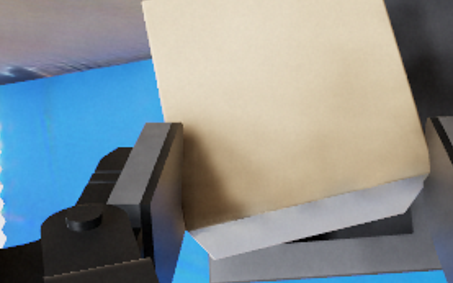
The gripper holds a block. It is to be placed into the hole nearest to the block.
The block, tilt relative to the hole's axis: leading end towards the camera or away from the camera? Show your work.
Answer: Leading end at (287, 142)
30 mm back along its center line: (285, 109)
If it were straight, that would be at (248, 129)
The difference has a component of 26.4 px towards the camera
At about 4.28 px/mm, that's 26.4 / 4.28 = 6.2 mm
Its back end leans asin(6.2 / 30) = 12° that way, so its leading end points away from the camera
=> away
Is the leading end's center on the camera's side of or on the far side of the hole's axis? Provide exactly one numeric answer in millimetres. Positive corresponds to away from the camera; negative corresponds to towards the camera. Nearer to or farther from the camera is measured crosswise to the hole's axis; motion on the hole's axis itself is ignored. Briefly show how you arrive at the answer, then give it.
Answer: Leading end at (287, 142), hole at (321, 154)
Gap along the axis ≈ 34.6 mm
Pushed straight in, it lands at (321, 154)
Its miss has a component of 0.8 px towards the camera
Scale that way ≈ 3.26 px/mm
Offset = 0.8 / 3.26 = 0.2 mm
=> -0.2
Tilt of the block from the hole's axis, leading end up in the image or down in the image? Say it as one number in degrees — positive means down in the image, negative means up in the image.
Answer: 13
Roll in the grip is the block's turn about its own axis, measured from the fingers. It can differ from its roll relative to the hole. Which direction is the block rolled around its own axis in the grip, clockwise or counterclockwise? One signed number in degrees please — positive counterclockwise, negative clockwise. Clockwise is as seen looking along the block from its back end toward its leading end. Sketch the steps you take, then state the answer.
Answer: Across its leading end, its midline runs from (194, 165) to (379, 121)
Square in the fingers, that would run from (192, 144) to (383, 141)
So it's rolled about 13° counterclockwise
=> 13
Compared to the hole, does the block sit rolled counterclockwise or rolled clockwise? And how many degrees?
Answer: counterclockwise, 10°
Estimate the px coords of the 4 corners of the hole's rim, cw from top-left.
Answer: (237, 82), (396, 61), (413, 233), (246, 246)
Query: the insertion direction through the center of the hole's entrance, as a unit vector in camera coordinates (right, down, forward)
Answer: [0.27, 0.18, 0.95]
